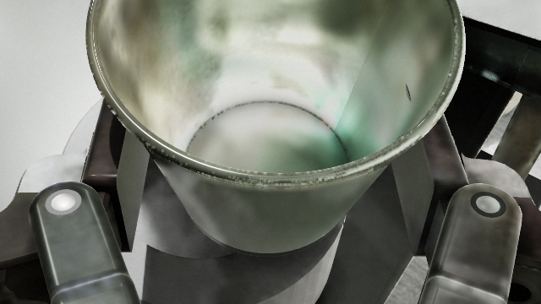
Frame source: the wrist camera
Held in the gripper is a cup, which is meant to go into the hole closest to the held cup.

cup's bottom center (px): (266, 177)
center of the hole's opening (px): (205, 169)
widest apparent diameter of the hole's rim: 191 px
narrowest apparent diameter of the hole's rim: 162 px
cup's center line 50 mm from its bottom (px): (273, 61)
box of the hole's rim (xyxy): [108, 94, 299, 258]
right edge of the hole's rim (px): (299, 165)
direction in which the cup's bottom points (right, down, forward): [-0.03, 0.50, 0.86]
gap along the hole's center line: 7.0 mm
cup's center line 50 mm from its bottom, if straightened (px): (271, 53)
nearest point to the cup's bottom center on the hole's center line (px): (203, 156)
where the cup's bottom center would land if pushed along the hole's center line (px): (265, 189)

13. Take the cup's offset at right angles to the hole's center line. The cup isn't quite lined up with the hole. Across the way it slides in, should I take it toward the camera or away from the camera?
away

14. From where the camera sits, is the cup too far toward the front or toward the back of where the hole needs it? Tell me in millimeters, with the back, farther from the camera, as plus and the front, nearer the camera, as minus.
-7.4 mm

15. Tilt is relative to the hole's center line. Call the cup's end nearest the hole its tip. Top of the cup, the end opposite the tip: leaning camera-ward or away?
Camera-ward
